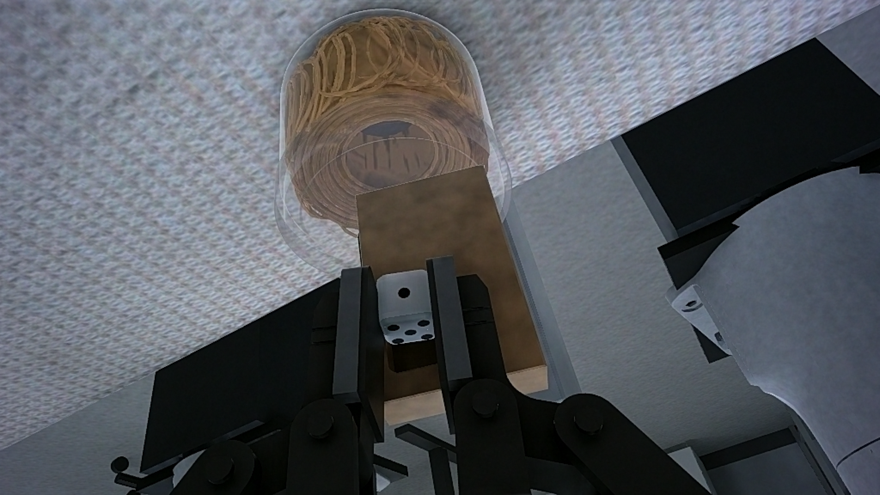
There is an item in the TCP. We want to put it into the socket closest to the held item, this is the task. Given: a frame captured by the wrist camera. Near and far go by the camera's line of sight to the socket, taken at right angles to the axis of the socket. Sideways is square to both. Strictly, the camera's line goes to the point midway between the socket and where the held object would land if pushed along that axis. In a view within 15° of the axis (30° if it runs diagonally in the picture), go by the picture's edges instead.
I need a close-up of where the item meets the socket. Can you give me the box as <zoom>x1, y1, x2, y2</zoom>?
<zoom>340, 270, 470, 400</zoom>
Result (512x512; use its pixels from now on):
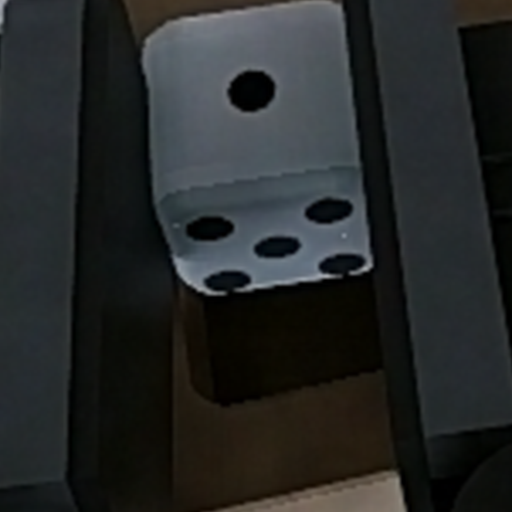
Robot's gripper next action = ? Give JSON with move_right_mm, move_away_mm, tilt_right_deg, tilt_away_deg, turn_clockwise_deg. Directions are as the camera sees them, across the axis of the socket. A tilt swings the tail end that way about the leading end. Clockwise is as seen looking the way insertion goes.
{"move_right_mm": -2.0, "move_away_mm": -3.0, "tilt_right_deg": -3, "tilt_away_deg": 4, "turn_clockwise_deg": -3}
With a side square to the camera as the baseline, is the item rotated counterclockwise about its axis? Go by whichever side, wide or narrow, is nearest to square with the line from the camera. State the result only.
No
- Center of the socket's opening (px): [289, 289]
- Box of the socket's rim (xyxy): [170, 171, 415, 413]
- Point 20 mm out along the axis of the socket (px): [226, 144]
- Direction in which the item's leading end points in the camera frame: [0.09, 0.57, 0.82]
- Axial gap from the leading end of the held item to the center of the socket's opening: 7 mm
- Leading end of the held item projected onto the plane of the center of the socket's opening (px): [300, 245]
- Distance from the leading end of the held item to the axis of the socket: 4 mm
